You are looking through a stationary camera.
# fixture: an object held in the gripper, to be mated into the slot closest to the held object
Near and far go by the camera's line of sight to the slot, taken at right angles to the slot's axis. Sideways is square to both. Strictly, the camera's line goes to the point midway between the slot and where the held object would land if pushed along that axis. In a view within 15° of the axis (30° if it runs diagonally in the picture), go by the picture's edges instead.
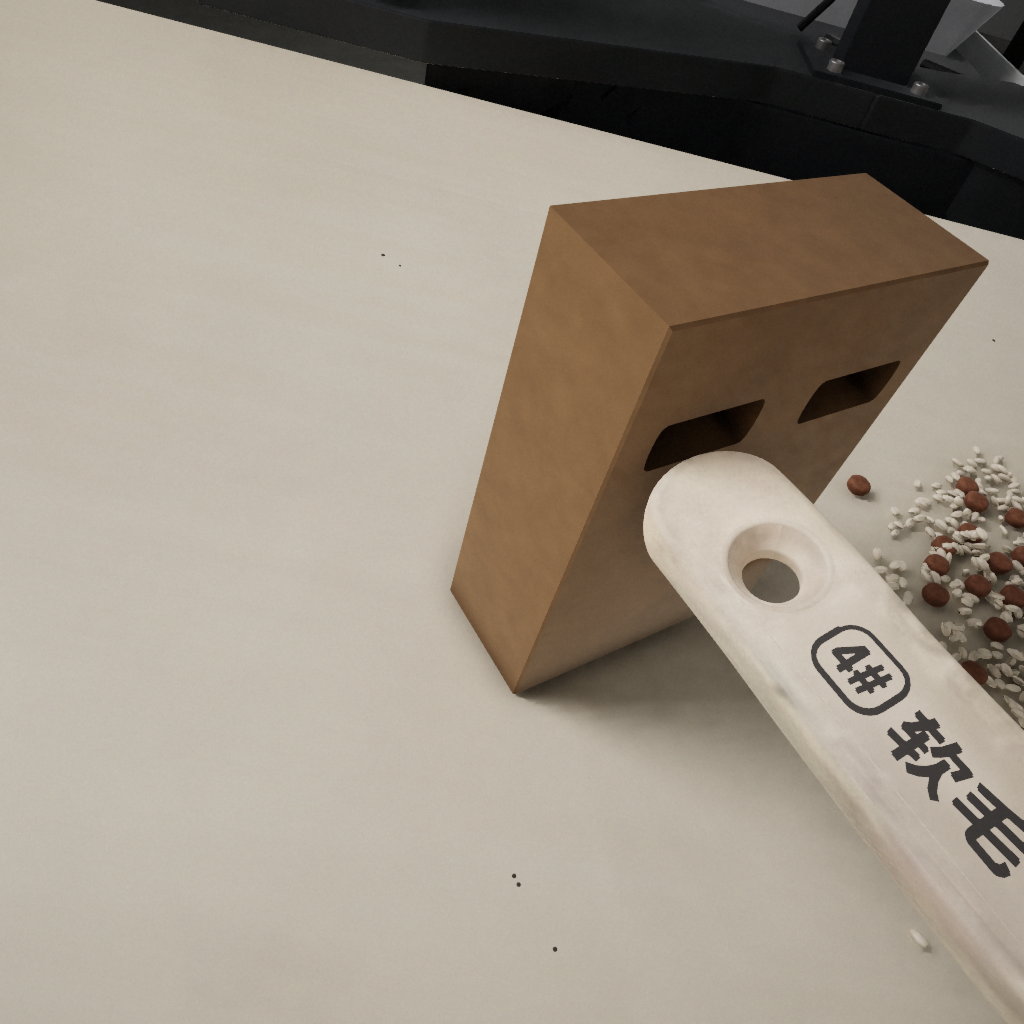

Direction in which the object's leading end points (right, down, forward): [-0.49, -0.71, 0.51]
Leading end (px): [678, 473]
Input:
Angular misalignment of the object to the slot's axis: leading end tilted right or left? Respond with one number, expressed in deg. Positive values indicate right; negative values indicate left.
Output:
0.1
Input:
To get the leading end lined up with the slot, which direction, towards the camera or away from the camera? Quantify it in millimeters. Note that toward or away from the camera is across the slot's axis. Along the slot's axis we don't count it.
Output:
Away, 6.4 mm
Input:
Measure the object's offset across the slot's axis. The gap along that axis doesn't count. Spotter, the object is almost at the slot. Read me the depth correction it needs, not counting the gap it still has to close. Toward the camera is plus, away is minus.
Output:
-6.4 mm
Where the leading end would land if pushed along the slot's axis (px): [660, 452]
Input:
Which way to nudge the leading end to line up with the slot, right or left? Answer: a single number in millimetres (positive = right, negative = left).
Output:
7.5
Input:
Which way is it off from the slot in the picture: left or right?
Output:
Left
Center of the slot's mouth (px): [705, 435]
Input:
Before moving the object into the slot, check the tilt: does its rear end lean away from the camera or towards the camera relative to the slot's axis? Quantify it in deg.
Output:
Towards, 1.1°
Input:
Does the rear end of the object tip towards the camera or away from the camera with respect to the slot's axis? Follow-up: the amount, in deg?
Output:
Towards, 1.1°
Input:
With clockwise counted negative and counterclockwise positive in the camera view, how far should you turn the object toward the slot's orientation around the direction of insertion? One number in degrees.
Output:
-17.3°
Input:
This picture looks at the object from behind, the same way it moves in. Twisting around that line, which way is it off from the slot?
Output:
Counterclockwise.
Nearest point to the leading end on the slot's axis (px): [724, 455]
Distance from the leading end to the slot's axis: 9.9 mm
